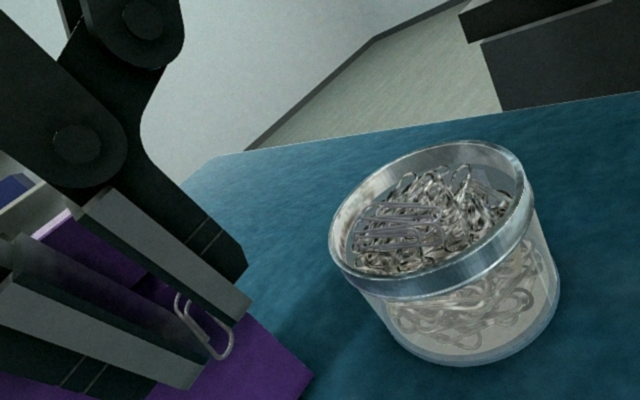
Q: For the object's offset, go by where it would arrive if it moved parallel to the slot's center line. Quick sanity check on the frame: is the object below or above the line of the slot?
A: Below
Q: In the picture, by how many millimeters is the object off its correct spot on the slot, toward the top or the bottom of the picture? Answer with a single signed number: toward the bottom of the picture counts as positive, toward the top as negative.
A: +3.1 mm
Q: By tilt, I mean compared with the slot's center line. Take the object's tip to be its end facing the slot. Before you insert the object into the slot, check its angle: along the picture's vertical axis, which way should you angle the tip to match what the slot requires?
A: Down
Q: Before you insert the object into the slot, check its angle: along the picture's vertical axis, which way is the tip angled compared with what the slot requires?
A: Up
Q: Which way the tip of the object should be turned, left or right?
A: It should be turned to the right.
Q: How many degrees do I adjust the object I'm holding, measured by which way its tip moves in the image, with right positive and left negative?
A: 7.3°
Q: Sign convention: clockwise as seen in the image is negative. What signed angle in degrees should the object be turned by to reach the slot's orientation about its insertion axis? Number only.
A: -20.5
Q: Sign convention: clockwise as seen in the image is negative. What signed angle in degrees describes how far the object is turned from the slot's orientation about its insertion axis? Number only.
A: 20.5
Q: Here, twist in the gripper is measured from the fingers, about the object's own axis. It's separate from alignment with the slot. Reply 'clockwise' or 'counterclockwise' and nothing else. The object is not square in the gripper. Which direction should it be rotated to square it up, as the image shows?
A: clockwise
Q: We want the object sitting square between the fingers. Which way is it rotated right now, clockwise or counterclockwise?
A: Right now it's rotated counterclockwise, by 14.7°.
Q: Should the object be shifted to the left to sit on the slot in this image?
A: Yes
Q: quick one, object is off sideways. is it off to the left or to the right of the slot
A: to the right
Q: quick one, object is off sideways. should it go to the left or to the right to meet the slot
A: to the left
